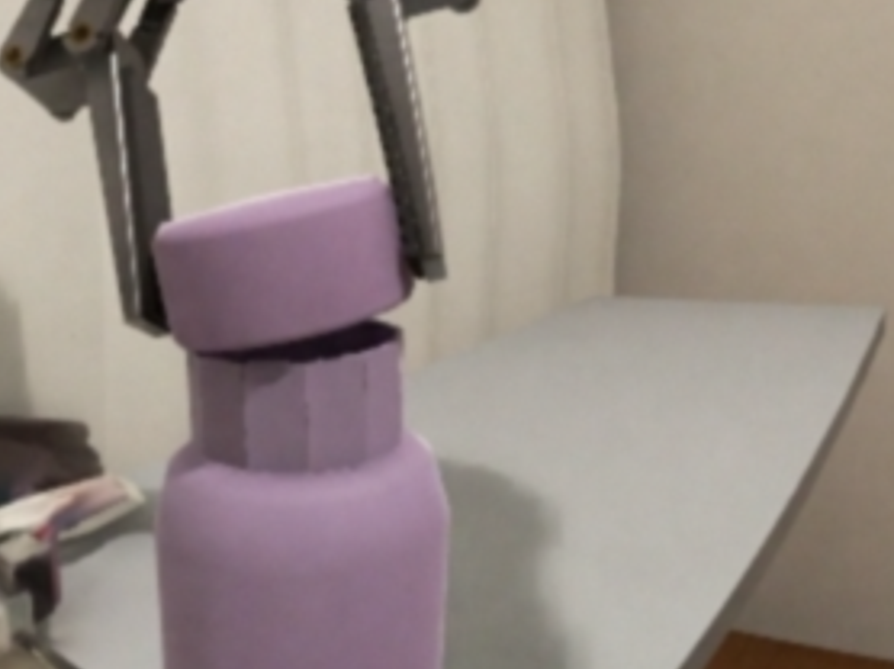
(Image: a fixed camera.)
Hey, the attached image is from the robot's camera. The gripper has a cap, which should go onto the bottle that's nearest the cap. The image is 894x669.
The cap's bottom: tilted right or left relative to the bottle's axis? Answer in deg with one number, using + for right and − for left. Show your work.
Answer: Bottom at [294, 316]
20 mm back along its center line: [275, 229]
If it were straight, that would be at [289, 228]
The difference has a component of 14.0 px left
At about 4.46 px/mm, that's 14.0 / 4.46 = 3.1 mm
Its top leans asin(3.1 / 20) = 9° that way, so its bottom points right
So: 9

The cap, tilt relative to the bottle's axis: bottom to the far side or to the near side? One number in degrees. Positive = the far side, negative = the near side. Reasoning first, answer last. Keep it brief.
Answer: If it were straight, the cap would be seen about 79° from end-on
It's seen about 80° from end-on
Its top leans 80 - 79 = 1° to the far side, so its bottom points to the near side
So: -1

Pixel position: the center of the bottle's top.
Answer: [295, 337]

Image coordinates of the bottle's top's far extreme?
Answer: [294, 316]

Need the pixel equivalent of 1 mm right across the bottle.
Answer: 4.4

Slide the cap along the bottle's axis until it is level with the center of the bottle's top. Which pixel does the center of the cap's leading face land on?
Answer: [295, 337]
